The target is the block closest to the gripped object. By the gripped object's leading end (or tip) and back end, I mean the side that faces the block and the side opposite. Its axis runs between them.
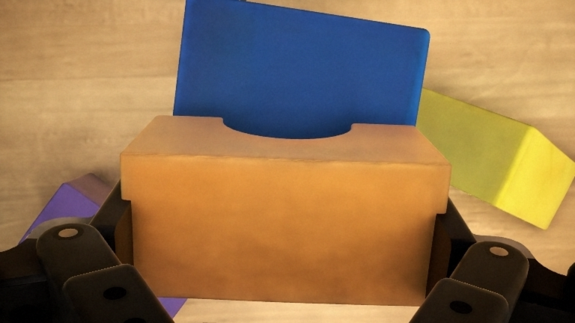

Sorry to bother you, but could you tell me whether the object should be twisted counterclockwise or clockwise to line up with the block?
Clockwise

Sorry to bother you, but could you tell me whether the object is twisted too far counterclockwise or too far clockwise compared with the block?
Counterclockwise

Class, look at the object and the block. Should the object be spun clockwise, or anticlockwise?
clockwise

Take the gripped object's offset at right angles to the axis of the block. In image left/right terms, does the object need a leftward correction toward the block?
No

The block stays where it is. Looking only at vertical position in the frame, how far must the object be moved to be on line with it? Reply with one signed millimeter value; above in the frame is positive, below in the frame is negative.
+14 mm

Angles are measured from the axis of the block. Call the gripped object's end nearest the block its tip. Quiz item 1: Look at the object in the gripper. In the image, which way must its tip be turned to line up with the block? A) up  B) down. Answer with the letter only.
B
